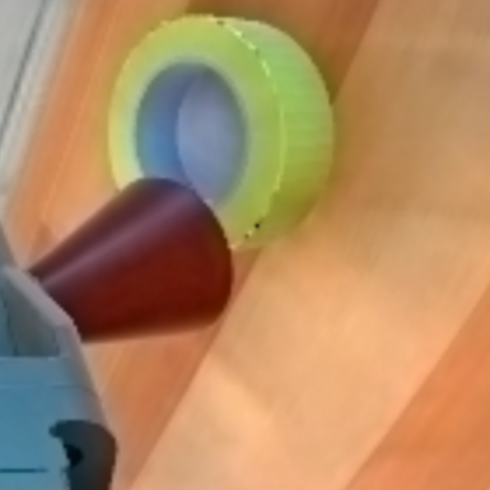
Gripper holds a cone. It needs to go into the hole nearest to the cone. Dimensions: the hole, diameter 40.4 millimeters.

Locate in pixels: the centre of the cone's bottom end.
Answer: [168, 256]
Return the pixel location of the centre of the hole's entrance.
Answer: [186, 137]
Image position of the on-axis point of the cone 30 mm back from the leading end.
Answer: [75, 295]
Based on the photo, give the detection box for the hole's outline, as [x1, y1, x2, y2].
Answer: [135, 61, 244, 213]
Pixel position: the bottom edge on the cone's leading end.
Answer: [185, 333]
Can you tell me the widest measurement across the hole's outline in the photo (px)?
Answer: 152 px
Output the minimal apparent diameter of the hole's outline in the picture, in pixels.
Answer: 110 px
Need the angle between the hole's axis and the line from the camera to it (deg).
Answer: 44°
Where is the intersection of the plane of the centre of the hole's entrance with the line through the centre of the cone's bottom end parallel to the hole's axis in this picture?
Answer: [230, 243]
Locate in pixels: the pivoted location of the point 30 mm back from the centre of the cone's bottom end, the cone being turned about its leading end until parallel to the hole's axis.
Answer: [66, 274]
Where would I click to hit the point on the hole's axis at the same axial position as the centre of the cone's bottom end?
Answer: [123, 140]
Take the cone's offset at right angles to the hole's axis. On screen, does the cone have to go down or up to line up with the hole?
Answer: Up
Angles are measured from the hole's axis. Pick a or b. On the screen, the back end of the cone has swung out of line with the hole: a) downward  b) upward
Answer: a
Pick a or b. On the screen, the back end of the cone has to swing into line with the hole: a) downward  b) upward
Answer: b
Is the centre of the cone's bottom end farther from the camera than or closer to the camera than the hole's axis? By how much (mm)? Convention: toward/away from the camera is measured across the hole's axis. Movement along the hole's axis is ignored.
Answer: Closer, 11.1 mm
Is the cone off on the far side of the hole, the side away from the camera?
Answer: No
